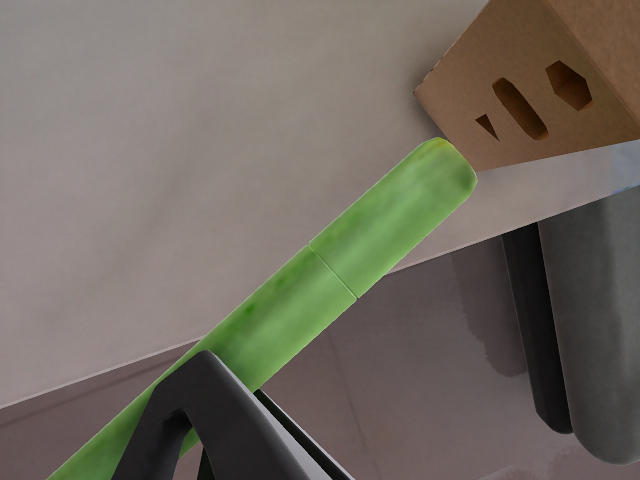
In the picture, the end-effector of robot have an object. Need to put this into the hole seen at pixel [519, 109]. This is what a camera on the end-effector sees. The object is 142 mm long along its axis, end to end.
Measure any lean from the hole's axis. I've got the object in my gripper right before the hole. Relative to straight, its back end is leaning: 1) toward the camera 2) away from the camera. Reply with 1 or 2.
1
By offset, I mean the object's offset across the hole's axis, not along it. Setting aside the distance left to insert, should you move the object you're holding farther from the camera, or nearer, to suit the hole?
Farther
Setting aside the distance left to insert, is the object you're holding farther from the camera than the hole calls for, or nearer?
Nearer
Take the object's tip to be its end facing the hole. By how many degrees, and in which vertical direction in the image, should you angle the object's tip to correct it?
3° down
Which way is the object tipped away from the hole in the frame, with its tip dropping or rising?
rising
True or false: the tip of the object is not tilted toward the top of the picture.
False
